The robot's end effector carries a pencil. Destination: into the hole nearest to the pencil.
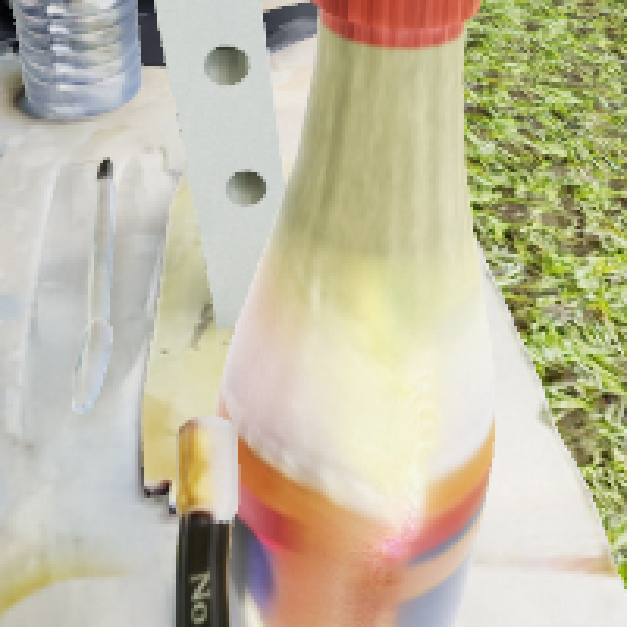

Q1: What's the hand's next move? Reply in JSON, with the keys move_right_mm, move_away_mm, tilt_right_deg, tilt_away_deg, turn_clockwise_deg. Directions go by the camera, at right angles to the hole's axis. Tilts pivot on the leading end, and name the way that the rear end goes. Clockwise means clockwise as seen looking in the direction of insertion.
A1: {"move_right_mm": 8.2, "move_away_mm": 0.4, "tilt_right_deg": -1, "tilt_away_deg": -4, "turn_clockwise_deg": 0}
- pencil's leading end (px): (206, 432)
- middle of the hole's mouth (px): (226, 65)
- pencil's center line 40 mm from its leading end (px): (214, 609)
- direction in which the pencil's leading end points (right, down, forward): [-0.03, -0.75, 0.66]
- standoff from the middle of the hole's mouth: 153 mm
